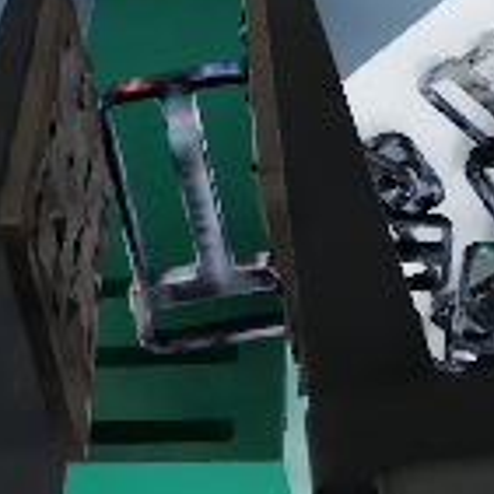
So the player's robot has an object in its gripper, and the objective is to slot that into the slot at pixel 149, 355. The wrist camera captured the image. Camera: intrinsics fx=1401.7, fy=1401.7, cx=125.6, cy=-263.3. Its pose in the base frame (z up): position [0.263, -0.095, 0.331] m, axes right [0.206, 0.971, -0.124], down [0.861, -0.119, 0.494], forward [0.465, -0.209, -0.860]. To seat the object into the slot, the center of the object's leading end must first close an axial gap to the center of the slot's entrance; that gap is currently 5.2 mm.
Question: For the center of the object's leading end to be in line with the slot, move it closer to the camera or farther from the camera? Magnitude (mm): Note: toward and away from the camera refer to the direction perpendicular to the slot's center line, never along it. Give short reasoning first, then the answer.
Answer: Leading end at [232, 337], slot at [149, 355]
Gap along the axis ≈ 5.2 mm
Pushed straight in, it lands at [239, 365]
Its miss has a component of 37.1 px closer to the camera
Scale that way ≈ 6.95 px/mm
Offset = 37.1 / 6.95 = 5.3 mm
Final answer: 5.3 mm farther

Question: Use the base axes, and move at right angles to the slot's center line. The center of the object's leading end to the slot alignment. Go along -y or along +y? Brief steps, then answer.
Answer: Move right ≈ -10.3 mm, along [0.00, 0.95, -0.32]
Move farther from the camera ≈ 5.3 mm, along [0.00, -0.32, -0.95]
y: -10.3 × 0.95 + 5.3 × -0.32 = -11.5 mm
Final answer: -y

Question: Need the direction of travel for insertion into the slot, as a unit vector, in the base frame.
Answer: [1.00, 0.00, 0.00]

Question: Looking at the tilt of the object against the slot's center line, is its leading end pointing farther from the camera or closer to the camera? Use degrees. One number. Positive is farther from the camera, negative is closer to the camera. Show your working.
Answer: If it were straight, the object would be seen about 39° from end-on
It's seen about 52° from end-on
Its back end leans 52 - 39 = 13° farther from the camera, so its leading end points closer to the camera
Final answer: -13

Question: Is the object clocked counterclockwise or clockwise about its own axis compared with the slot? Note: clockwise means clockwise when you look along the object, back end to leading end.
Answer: counterclockwise

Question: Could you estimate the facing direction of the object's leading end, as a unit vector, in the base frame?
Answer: [0.98, 0.04, 0.22]

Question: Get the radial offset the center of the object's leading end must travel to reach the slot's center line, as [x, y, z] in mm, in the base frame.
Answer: [0.0, -11.5, -1.8]

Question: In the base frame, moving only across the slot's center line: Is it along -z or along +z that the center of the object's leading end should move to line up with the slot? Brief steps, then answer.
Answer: Move right ≈ -10.3 mm, along [0.00, 0.95, -0.32]
Move farther from the camera ≈ 5.3 mm, along [0.00, -0.32, -0.95]
z: -10.3 × -0.32 + 5.3 × -0.95 = -1.7 mm
Final answer: -z

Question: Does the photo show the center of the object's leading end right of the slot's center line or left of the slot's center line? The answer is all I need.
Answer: right

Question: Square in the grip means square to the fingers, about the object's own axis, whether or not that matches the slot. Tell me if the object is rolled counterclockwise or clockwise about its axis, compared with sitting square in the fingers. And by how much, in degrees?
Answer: 2° counterclockwise
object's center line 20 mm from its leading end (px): [198, 194]
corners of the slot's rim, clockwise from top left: [64, 347], [238, 342], [237, 363], [61, 368]
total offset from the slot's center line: 11.6 mm
